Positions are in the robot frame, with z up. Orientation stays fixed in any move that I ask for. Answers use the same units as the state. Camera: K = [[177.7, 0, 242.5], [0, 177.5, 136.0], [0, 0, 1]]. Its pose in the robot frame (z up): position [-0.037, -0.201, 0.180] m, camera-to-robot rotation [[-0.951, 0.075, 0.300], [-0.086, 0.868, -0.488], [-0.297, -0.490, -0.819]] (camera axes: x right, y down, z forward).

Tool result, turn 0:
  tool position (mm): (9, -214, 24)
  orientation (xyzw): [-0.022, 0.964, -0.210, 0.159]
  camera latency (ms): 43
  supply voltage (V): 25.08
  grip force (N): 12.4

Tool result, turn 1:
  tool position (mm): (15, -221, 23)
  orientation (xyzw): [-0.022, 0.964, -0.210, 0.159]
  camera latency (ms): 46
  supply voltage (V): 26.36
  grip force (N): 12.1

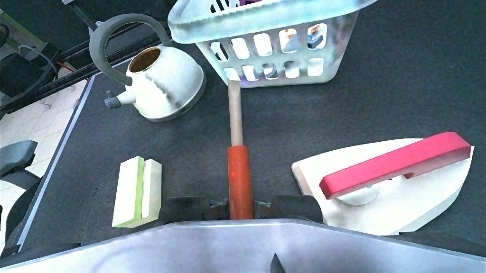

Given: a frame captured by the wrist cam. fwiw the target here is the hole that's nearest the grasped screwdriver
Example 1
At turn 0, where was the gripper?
(9, -214, 24)
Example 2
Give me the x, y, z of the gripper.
(15, -221, 23)
